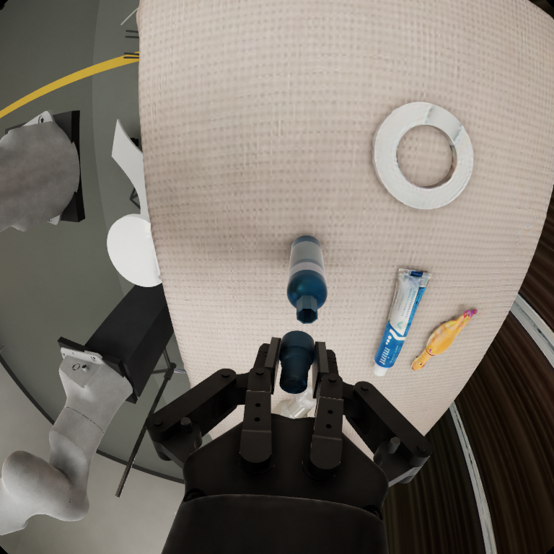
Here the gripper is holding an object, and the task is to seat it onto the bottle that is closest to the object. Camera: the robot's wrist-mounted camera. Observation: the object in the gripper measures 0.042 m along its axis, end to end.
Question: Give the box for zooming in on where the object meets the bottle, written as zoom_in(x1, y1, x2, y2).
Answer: zoom_in(250, 290, 380, 420)
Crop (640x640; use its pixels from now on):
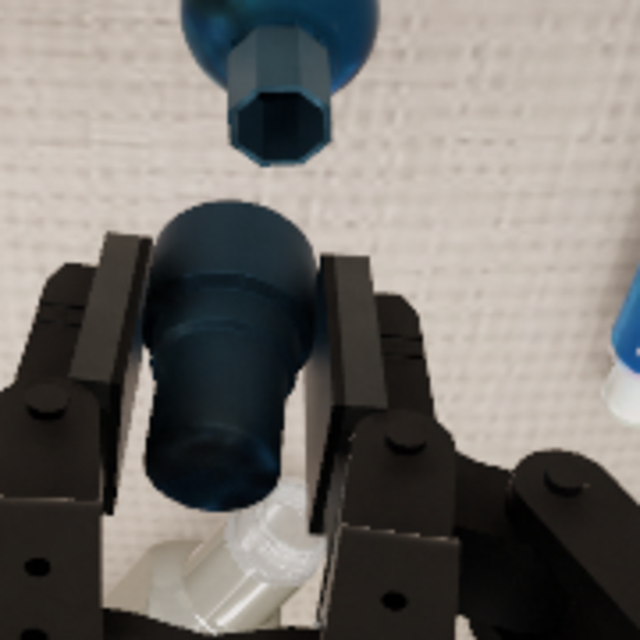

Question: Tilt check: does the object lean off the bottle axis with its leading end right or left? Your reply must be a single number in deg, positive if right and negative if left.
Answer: 1

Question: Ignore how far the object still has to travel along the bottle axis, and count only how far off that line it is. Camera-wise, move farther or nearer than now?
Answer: Farther

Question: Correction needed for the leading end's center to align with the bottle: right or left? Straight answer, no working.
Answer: right

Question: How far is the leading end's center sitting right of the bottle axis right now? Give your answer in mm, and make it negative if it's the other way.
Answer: -7

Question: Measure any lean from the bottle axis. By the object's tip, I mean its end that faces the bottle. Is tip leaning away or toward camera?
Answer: away

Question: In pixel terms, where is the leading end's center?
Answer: (235, 260)

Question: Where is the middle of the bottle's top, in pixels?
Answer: (280, 126)

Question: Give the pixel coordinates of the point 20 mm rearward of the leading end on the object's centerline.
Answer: (228, 355)

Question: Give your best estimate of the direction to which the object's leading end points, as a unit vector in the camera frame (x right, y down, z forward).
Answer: [0.11, -0.46, 0.88]

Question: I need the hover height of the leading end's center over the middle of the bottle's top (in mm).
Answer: 34

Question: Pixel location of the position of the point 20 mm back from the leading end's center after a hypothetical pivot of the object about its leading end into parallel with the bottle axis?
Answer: (230, 361)

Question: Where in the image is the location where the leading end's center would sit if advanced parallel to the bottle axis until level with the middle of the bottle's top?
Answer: (240, 118)
